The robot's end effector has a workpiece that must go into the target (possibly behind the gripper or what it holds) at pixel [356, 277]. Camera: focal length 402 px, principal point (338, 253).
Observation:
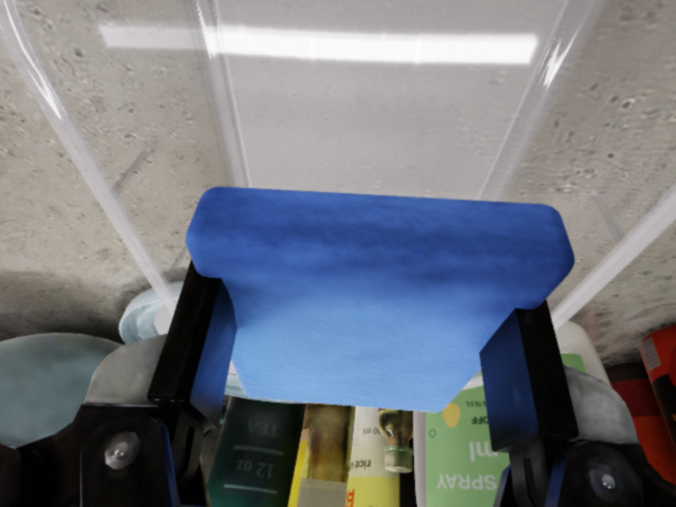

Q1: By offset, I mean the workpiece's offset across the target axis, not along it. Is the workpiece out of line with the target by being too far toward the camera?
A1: No
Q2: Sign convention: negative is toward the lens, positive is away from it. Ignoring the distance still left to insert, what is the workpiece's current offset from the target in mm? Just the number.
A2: 6.2
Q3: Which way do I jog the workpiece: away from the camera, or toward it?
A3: toward
